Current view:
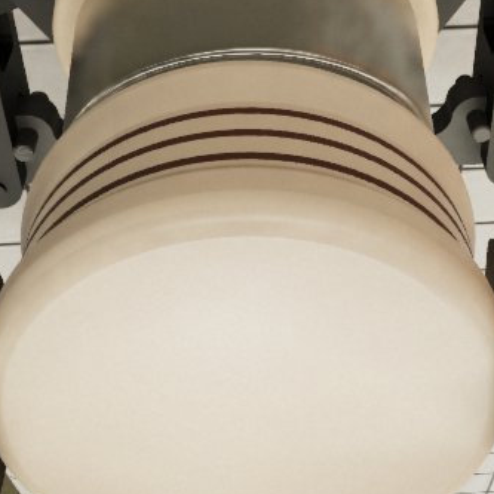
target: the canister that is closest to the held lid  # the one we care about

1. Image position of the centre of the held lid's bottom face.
(251, 250)
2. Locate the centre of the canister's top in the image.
(250, 172)
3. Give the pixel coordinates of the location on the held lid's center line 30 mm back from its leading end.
(249, 416)
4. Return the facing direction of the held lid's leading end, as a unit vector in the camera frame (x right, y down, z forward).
[-0.05, -0.55, 0.83]
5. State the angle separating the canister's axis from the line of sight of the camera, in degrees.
56°
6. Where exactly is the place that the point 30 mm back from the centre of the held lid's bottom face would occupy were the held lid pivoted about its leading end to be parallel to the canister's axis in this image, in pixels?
(254, 456)
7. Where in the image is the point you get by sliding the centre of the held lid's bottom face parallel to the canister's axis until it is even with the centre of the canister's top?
(249, 174)
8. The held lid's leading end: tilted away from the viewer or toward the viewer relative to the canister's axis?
Away
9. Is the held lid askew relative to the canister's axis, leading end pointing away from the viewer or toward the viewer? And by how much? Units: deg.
Away, 19°
